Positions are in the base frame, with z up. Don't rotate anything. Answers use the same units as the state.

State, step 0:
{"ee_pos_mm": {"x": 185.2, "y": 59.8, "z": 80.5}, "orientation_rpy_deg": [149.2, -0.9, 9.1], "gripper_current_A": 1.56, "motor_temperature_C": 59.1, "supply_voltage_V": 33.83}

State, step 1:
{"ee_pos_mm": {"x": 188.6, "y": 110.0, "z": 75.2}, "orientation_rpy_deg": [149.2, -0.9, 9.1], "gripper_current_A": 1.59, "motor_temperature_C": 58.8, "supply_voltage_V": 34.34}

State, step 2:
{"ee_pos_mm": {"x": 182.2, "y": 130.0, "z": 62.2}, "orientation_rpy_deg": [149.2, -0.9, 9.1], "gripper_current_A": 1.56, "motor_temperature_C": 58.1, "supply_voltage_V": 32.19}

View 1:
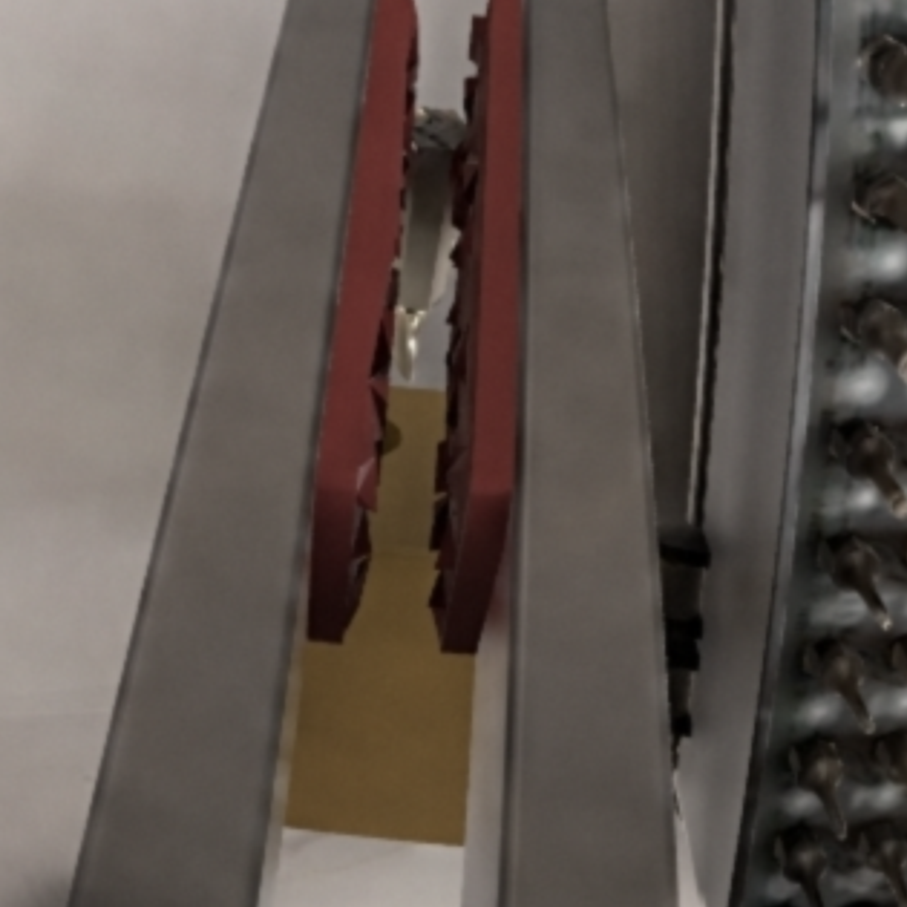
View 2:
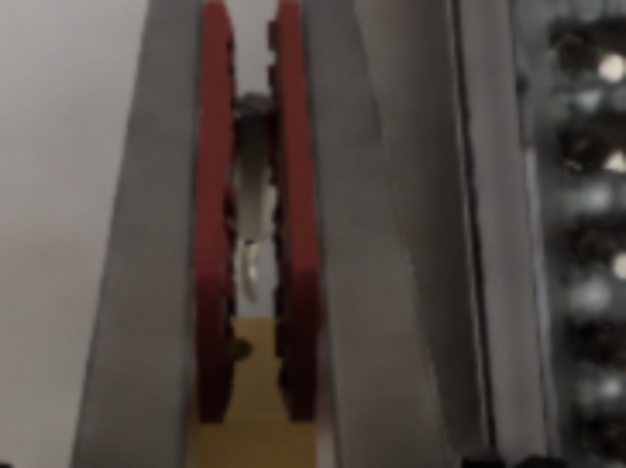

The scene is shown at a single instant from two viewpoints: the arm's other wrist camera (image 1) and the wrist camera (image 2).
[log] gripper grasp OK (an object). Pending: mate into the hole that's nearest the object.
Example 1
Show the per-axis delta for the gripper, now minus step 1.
{"x": -6.4, "y": 20.0, "z": -13.0}
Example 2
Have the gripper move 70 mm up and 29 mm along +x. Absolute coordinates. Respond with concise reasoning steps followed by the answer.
Now at {"x": 182.2, "y": 130.0, "z": 62.2}
Move by {"x": 29.0, "y": 0.0, "z": 70.0}
x: 182.2 + 29.0 = 211.2
y: 130.0 + 0.0 = 130.0
z: 62.2 + 70.0 = 132.2
Answer: {"x": 211.2, "y": 130.0, "z": 132.2}
